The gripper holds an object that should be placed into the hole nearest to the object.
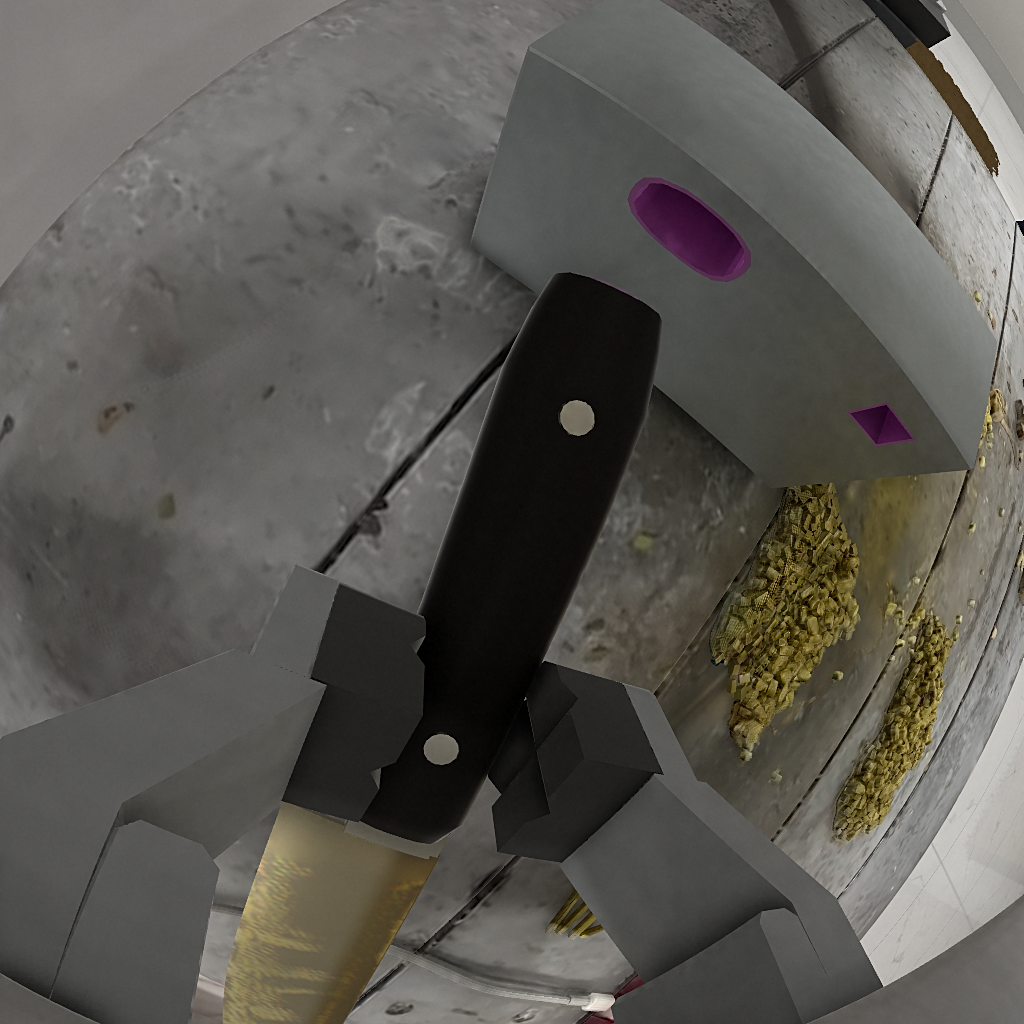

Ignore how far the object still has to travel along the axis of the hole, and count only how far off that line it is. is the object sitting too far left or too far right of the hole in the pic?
too far left

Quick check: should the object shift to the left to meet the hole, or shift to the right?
It should shift to the right.

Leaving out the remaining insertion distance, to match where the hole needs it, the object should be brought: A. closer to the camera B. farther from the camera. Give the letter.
B

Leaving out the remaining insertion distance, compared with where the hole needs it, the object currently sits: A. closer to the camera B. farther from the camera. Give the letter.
A

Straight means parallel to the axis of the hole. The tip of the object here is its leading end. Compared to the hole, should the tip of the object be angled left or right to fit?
Right.

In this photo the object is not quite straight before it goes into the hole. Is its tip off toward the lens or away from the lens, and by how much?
Toward the lens, 3°

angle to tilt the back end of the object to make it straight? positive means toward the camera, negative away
+3°

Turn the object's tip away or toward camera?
away
